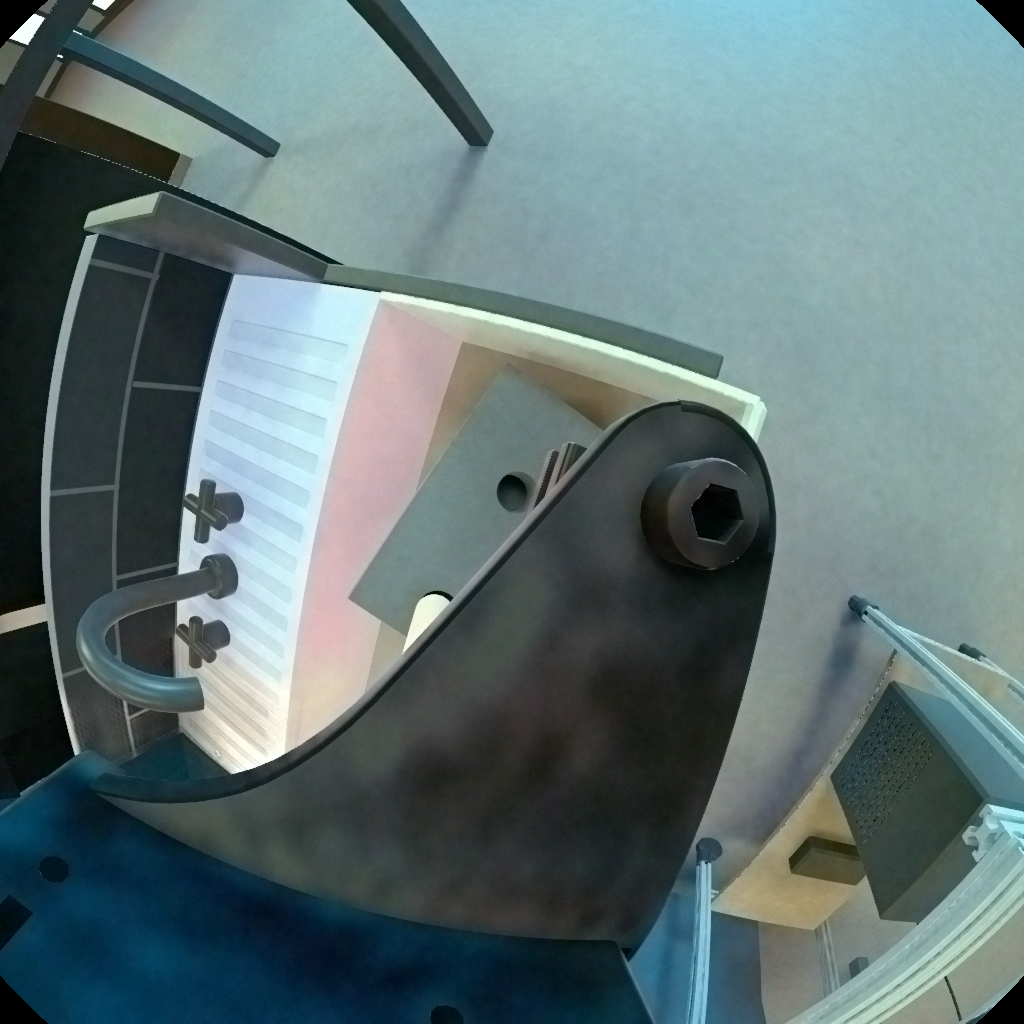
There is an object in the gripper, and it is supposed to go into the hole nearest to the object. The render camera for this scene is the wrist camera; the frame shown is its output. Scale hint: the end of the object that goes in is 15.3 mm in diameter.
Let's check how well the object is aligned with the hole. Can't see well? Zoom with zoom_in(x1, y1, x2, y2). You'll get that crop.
zoom_in(360, 560, 470, 670)
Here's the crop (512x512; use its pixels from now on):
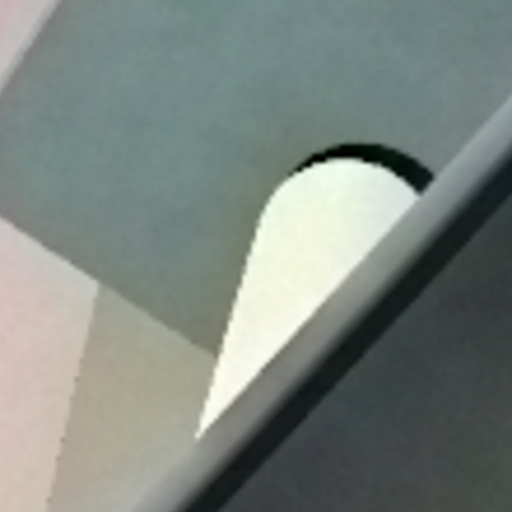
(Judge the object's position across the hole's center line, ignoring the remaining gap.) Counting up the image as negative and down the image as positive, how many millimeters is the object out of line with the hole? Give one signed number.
-4.7 mm
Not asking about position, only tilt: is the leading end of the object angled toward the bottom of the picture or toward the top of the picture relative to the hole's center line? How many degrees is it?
down, 1°
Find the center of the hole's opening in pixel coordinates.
(361, 237)
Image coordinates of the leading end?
(345, 246)
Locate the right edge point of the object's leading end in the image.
(435, 245)
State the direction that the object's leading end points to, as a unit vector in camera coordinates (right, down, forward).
[-0.14, -0.01, 0.99]
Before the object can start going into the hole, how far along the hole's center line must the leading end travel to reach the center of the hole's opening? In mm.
Hard to tell from nearly end-on: roughly 9 to 31 mm. A look from the side would settle it.
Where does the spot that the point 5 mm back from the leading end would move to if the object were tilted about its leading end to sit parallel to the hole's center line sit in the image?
(345, 260)
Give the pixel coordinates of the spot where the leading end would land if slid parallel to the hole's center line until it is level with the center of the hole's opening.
(347, 189)
